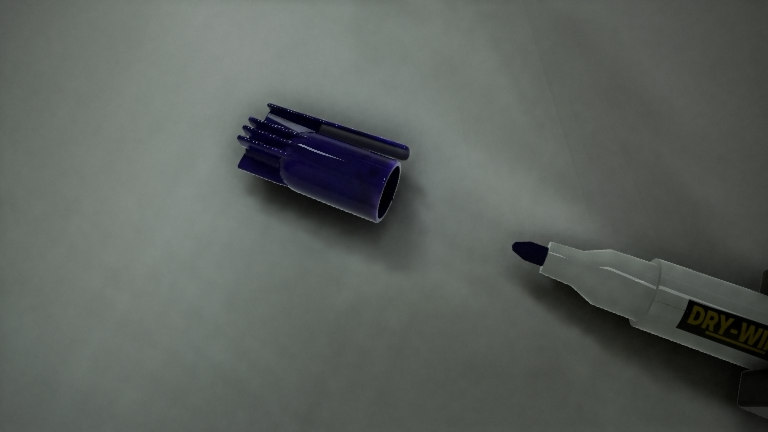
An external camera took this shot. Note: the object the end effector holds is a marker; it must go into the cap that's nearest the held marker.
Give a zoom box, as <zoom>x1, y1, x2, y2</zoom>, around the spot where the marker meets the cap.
<zoom>350, 0, 740, 390</zoom>
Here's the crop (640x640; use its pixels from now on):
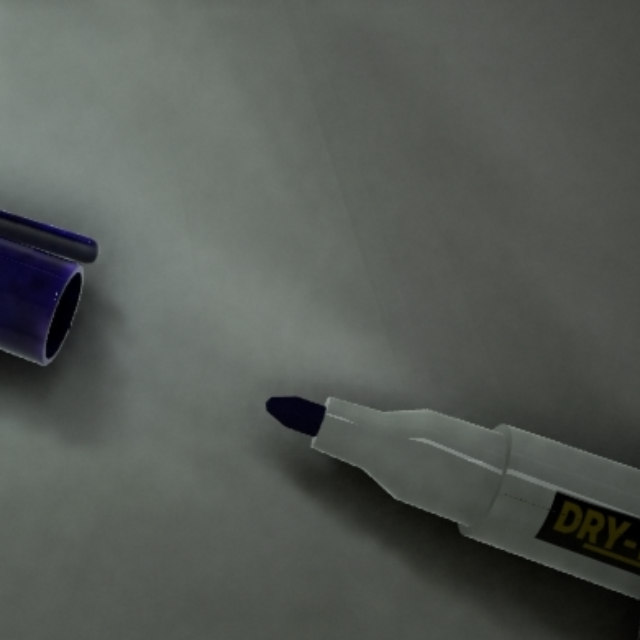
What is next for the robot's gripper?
It's lined up and straight, so push it straight in.
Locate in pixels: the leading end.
(265, 402)
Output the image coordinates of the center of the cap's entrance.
(63, 315)
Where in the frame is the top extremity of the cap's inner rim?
(79, 272)
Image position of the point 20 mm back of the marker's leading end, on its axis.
(415, 455)
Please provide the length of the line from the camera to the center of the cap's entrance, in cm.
11.8 cm
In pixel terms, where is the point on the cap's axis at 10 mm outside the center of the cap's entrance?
(128, 339)
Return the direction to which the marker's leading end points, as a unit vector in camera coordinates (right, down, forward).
[-0.92, -0.33, 0.22]
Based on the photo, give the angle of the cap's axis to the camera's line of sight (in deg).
77.6
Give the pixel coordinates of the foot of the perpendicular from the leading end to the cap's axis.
(269, 390)
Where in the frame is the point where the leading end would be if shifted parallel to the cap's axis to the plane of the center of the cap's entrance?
(58, 326)
